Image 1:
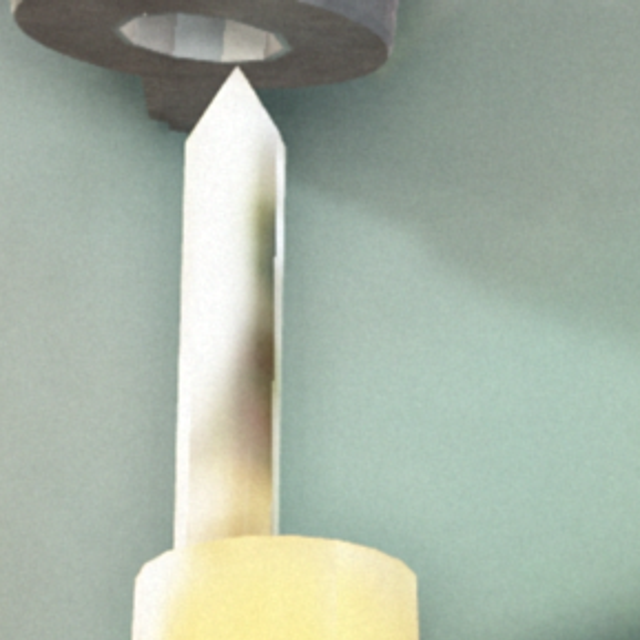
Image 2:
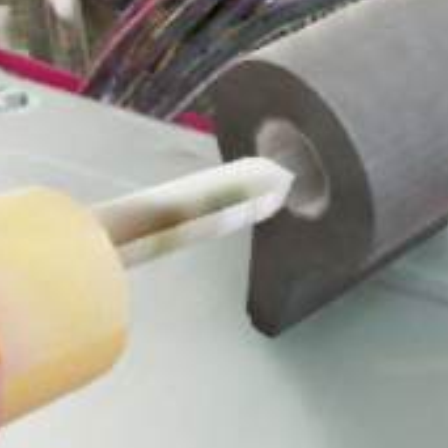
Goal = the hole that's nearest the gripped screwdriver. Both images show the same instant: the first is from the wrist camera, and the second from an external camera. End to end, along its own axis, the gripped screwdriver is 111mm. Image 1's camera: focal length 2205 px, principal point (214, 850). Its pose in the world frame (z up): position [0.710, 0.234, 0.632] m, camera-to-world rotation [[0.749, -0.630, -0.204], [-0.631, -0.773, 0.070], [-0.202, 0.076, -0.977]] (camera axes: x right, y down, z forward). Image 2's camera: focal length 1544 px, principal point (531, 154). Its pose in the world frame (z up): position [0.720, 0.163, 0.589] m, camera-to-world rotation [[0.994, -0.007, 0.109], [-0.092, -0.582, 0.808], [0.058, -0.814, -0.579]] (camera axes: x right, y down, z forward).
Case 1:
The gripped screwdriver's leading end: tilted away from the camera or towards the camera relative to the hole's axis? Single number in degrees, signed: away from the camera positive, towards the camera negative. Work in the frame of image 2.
+18
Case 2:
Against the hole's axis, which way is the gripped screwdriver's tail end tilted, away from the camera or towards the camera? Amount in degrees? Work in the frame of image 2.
18° towards
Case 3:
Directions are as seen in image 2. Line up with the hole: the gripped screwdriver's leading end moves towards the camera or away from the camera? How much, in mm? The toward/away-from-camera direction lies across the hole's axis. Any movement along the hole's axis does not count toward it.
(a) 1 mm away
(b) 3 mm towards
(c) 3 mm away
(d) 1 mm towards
c
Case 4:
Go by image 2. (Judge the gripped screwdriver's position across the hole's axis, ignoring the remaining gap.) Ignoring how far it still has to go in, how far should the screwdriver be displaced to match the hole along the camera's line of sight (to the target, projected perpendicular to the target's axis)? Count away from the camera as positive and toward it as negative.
+3 mm
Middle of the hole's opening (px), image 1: (201, 38)
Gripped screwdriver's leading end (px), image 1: (237, 66)
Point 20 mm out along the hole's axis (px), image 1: (168, 387)
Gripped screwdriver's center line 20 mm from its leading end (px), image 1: (230, 391)
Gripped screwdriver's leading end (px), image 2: (294, 174)
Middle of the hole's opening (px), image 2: (291, 169)
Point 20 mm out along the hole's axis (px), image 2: (113, 268)
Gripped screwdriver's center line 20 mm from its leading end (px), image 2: (137, 229)
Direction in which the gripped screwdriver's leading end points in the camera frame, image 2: [0.49, -0.21, 0.84]
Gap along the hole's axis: 2 mm
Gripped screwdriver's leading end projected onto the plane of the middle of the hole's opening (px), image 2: (310, 166)
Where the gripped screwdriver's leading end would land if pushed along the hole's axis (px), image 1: (240, 32)
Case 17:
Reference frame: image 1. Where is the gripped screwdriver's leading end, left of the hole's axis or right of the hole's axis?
Right
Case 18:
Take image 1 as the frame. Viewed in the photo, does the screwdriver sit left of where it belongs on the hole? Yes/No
No
